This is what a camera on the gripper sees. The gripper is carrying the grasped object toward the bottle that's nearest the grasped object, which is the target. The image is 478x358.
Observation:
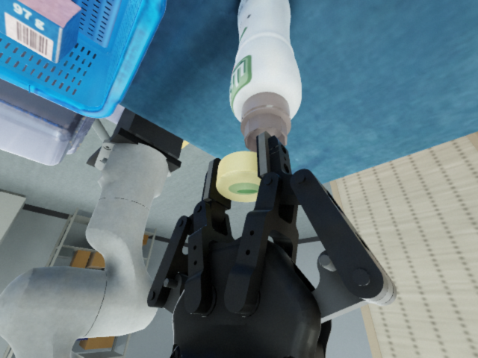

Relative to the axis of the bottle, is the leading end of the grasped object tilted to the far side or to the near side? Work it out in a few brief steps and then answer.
Leading end at (245, 168)
10 mm back along its center line: (245, 179)
If it were straight, that would be at (244, 180)
The difference has a component of 0.6 px to the near side
At about 0.7 px/mm, that's 0.6 / 0.7 = 0.9 mm
Its tail end leans asin(0.9 / 10) = 5° that way, so its leading end points to the far side
=> Far side
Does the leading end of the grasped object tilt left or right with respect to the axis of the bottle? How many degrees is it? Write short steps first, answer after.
Leading end at (245, 168)
10 mm back along its center line: (245, 179)
If it were straight, that would be at (244, 180)
The difference has a component of 0.2 px right
At about 1.4 px/mm, that's 0.2 / 1.4 = 0.1 mm
Its tail end leans asin(0.1 / 10) = 1° that way, so its leading end points left
=> 1° left
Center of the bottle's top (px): (265, 142)
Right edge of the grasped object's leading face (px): (272, 168)
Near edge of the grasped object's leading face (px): (244, 149)
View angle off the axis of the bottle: 50°
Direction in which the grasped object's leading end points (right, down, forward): [0.04, -0.81, 0.58]
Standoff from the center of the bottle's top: 25.9 mm
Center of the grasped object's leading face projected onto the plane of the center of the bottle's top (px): (246, 141)
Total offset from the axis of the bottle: 15.3 mm
